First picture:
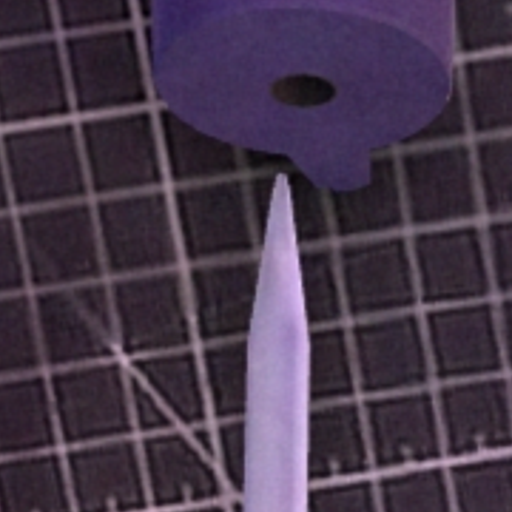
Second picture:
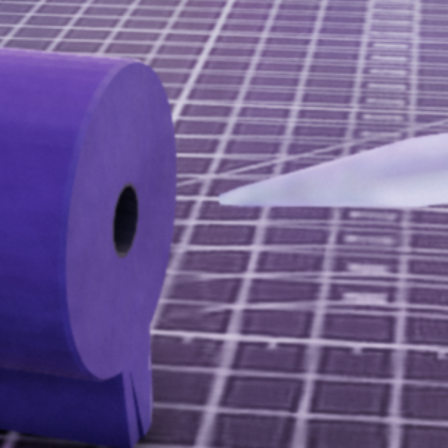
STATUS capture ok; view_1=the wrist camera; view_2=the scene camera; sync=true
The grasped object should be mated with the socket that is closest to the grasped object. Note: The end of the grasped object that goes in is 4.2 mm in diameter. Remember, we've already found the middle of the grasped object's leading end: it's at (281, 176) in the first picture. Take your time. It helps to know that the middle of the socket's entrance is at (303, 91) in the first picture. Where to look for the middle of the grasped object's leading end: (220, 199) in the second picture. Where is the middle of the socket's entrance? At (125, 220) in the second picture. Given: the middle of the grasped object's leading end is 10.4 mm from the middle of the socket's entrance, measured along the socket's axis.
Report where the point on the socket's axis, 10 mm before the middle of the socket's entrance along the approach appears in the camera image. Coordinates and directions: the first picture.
(302, 189)
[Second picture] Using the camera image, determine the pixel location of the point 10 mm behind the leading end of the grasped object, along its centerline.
(320, 185)
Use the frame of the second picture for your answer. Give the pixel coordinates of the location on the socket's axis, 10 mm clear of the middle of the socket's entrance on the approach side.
(223, 231)
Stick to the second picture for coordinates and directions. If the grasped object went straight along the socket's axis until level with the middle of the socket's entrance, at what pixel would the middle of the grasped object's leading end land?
(116, 188)
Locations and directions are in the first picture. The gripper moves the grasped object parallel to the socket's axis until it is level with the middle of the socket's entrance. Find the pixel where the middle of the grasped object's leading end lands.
(282, 70)
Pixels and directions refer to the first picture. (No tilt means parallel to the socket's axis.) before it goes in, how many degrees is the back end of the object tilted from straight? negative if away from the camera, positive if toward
+14°
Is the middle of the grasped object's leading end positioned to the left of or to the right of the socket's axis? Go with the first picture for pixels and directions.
Left
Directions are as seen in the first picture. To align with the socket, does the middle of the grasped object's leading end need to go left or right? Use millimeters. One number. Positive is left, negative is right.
-2
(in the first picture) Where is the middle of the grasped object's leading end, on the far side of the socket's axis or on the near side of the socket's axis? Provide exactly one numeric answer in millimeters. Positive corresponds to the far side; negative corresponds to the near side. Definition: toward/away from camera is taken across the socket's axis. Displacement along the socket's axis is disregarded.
-4
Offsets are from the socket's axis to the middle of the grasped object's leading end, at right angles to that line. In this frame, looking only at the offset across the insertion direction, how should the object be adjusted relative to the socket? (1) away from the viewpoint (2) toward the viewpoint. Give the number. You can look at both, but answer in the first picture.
1
